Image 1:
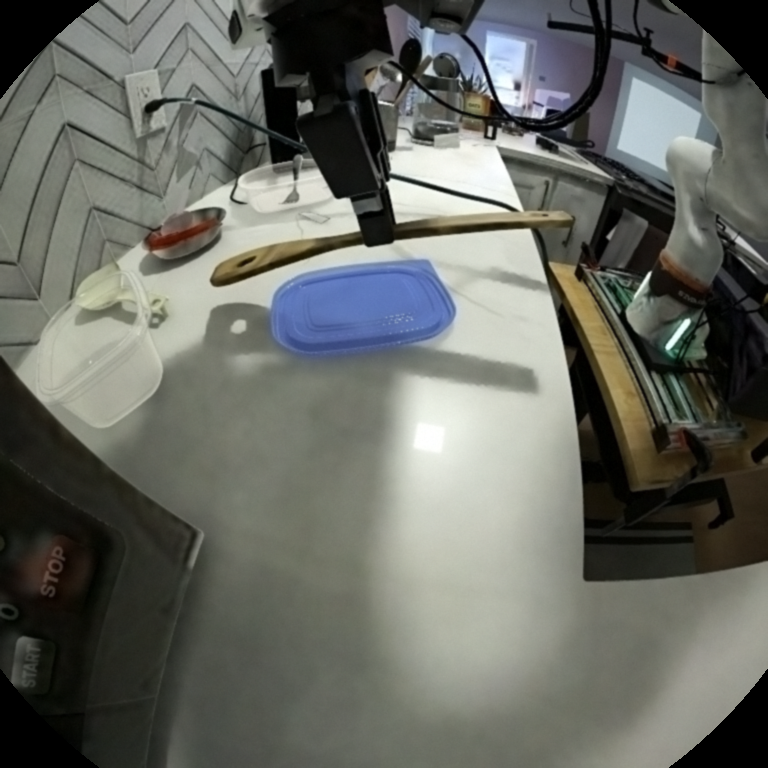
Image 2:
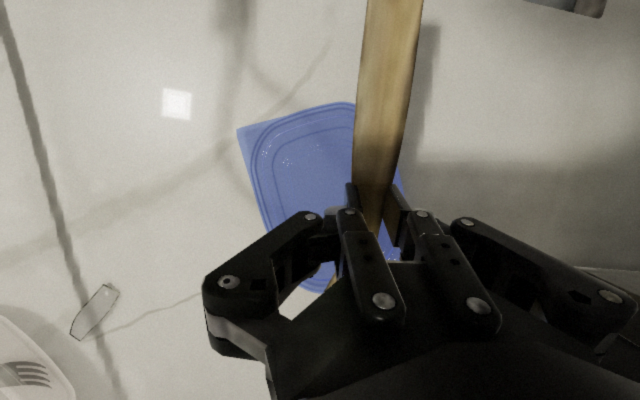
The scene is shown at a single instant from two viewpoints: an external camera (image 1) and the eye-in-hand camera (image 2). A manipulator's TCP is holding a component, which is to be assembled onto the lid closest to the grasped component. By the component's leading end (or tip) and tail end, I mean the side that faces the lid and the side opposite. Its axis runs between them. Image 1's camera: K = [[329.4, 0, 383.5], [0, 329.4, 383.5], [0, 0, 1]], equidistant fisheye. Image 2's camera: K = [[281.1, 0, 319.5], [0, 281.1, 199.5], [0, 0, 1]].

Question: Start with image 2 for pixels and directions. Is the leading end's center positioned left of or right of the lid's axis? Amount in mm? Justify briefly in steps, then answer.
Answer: Leading end at [369, 218], lid at [333, 204]
Gap along the axis ≈ 62.5 mm
Pushed straight on, it lands at [351, 198]
Its miss has a component of 17.5 px right
Scale that way ≈ 1.16 px/mm
Offset = 17.5 / 1.16 = 15.1 mm
So: Right, 15.1 mm
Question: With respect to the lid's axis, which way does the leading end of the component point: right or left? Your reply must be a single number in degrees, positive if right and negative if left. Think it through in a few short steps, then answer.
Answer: Leading end at [369, 218]
10 mm back along its center line: [372, 226]
If it were straight, that would be at [374, 222]
The difference has a component of 1.7 px left
At about 1.63 px/mm, that's 1.7 / 1.63 = 1.0 mm
Its tail end leans asin(1.0 / 10) = 6° that way, so its leading end points right
So: 6
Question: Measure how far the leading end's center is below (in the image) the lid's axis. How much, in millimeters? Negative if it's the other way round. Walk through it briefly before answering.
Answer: Leading end at [369, 218], lid at [333, 204]
Gap along the axis ≈ 62.5 mm
Pushed straight on, it lands at [351, 198]
Its miss has a component of 5.6 px up in the image
Scale that way ≈ 1.15 px/mm
Offset = 5.6 / 1.15 = 4.9 mm
So: -4.9
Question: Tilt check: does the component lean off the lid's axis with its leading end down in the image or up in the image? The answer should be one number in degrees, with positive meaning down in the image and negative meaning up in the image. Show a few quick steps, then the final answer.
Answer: Leading end at [369, 218]
10 mm back along its center line: [372, 226]
If it were straight, that would be at [374, 222]
The difference has a component of 3.7 px down in the image
At about 1.6 px/mm, that's 3.7 / 1.6 = 2.3 mm
Its tail end leans asin(2.3 / 10) = 13° that way, so its leading end points up in the image
So: -13
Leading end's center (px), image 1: [362, 243]
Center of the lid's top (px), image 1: [361, 298]
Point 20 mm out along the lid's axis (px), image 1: [360, 279]
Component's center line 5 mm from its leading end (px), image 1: [361, 237]
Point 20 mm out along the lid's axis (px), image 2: [336, 210]
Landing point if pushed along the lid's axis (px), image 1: [364, 309]
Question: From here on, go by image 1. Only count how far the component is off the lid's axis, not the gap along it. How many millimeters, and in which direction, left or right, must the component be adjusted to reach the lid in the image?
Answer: 2.8 mm, left
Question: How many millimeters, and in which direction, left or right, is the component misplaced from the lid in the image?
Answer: 2.8 mm, right
